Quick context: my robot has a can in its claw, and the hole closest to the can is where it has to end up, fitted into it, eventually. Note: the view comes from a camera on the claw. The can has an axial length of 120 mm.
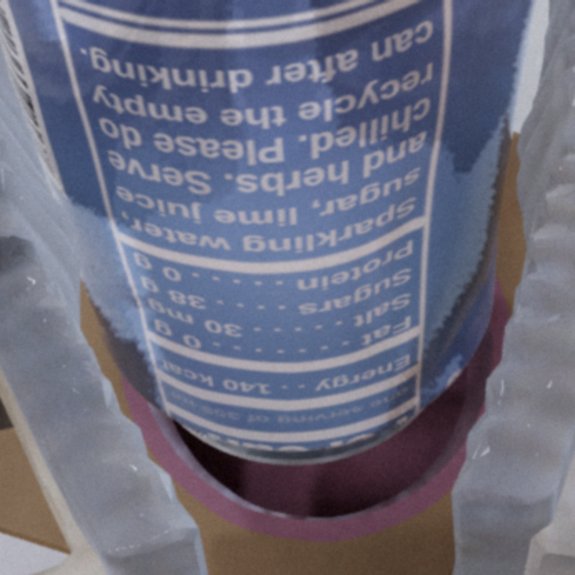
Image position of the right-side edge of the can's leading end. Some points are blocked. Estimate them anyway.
(453, 323)

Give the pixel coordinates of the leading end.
(296, 327)

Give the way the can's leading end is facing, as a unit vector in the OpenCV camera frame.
[0.07, 0.59, 0.80]

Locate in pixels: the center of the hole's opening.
(314, 343)

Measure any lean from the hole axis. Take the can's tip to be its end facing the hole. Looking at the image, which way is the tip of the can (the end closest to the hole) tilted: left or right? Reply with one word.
right

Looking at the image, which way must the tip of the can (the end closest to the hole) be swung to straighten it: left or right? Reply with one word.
left

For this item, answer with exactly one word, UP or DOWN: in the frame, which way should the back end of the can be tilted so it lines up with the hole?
DOWN

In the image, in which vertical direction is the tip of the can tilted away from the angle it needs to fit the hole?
Down

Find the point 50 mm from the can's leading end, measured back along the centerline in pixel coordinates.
(278, 124)

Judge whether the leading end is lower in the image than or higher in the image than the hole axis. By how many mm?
Lower, 0.1 mm

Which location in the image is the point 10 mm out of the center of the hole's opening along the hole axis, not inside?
(314, 336)
